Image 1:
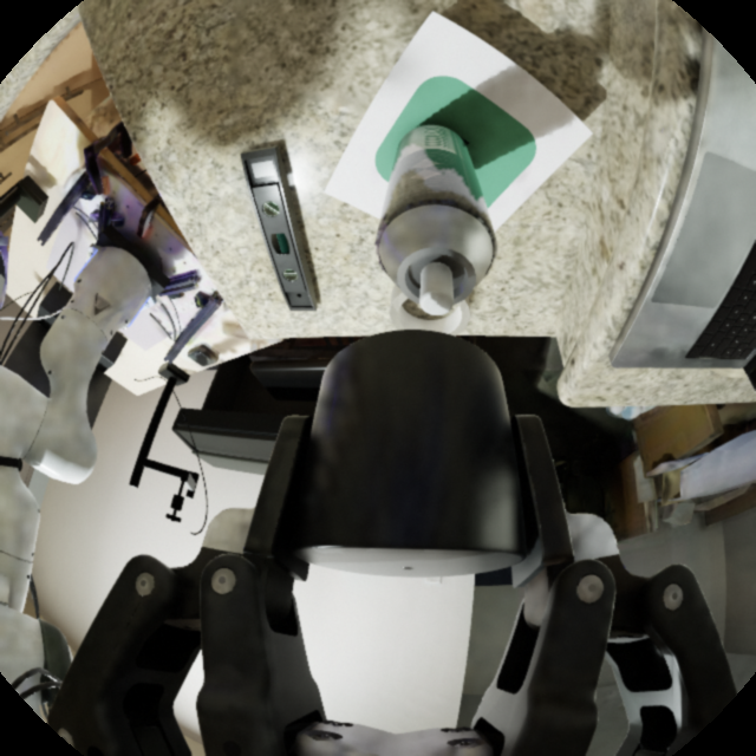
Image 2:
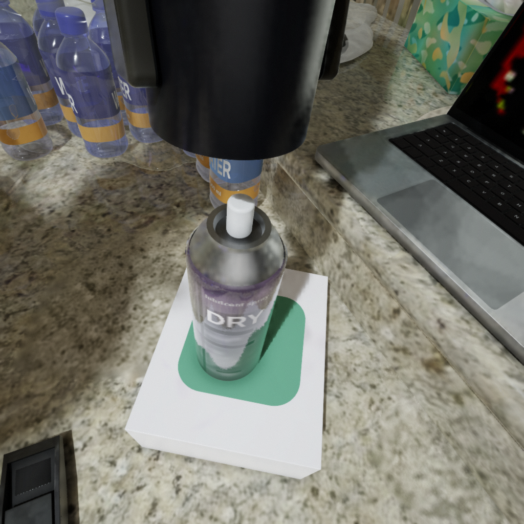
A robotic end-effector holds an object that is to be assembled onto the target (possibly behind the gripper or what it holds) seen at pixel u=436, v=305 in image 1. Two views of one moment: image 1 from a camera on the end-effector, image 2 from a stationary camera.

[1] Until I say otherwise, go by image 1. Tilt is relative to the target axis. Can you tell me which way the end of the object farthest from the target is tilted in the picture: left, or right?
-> Right
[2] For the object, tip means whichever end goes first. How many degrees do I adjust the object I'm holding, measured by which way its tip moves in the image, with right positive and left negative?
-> 3°
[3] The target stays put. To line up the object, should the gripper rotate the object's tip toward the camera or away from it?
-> Rotate the tip 6° toward the camera.
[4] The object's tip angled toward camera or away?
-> away
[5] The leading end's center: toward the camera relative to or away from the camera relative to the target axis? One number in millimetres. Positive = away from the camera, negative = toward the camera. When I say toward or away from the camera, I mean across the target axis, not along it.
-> 0.4
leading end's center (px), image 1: [412, 396]
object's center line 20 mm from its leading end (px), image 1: [411, 460]
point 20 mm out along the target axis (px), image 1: [436, 350]
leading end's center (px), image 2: [230, 122]
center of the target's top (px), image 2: [241, 201]
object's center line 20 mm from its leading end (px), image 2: [233, 53]
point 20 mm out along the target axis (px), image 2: [244, 161]
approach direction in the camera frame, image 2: [-0.11, 0.61, 0.78]
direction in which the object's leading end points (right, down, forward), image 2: [-0.12, 0.71, 0.70]
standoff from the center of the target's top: 36.5 mm
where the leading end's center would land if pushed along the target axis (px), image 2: [226, 205]
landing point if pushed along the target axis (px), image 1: [417, 305]
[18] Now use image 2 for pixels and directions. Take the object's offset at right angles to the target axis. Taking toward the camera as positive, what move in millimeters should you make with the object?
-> -3.0 mm
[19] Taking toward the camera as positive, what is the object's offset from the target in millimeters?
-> 3.0 mm
